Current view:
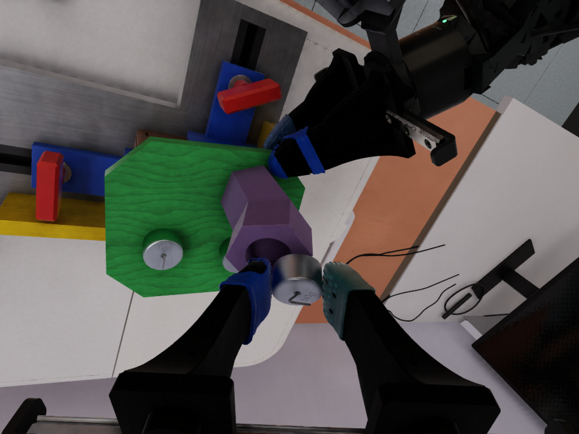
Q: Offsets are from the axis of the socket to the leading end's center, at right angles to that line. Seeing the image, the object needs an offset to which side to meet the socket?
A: The left

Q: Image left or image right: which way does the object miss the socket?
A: Image right

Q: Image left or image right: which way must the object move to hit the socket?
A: Image left

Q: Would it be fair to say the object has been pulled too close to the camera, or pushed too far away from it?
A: pulled

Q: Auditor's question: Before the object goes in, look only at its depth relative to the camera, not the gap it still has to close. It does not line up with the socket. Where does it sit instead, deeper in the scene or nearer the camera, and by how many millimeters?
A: Nearer the camera, 2.9 mm

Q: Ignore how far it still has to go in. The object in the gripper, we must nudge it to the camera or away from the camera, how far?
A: Away from the camera, 2.9 mm.

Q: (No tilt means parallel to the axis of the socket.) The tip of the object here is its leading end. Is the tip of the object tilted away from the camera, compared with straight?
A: No

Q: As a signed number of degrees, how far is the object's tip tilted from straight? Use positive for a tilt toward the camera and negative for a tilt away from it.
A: +13°
